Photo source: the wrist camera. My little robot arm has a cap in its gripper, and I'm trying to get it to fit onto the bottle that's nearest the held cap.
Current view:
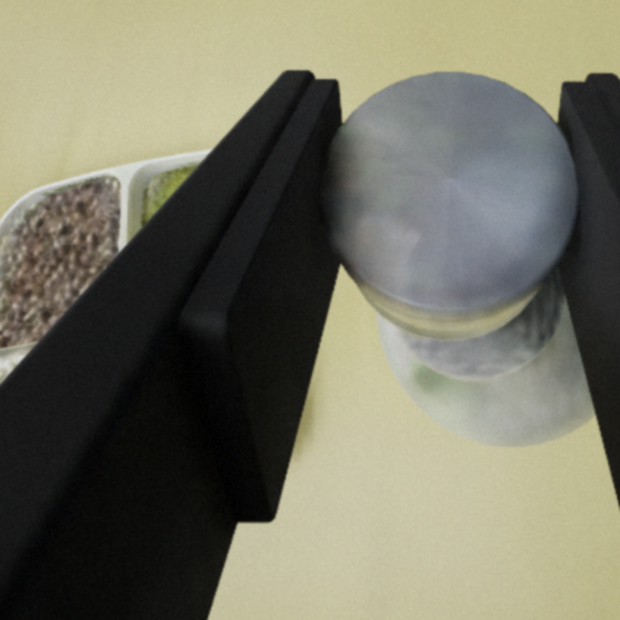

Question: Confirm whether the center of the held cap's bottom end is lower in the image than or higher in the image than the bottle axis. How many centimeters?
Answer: 0.62 cm higher
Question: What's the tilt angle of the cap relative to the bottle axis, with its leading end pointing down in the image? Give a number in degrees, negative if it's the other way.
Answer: 7
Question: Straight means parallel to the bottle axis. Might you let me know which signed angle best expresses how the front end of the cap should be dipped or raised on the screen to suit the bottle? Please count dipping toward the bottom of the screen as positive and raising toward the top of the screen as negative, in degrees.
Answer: -7°
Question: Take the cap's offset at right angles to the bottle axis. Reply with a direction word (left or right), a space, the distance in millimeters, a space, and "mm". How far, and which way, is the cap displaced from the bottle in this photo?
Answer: left 2.6 mm
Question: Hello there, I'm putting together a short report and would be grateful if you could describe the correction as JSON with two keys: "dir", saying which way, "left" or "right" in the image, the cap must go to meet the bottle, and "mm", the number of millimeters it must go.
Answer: {"dir": "right", "mm": 2.6}
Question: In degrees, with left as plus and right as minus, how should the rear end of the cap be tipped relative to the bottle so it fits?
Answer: +10°
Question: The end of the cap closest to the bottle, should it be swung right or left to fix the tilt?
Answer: It should be swung right.
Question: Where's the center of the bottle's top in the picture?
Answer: (473, 282)
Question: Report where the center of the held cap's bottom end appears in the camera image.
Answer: (449, 235)
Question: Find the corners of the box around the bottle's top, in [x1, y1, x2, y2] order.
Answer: [385, 194, 564, 381]
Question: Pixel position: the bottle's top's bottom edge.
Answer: (473, 381)
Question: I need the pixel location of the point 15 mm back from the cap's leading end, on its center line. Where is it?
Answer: (450, 200)
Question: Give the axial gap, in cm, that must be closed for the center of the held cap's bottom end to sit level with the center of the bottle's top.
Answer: Can't tell exactly from nearly end-on: roughly 0.00 to 1.00 cm. A look from the side would help.
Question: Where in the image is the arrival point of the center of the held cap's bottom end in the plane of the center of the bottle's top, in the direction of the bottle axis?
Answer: (455, 241)
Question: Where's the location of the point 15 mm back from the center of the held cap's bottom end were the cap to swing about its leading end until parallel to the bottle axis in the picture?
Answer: (427, 216)
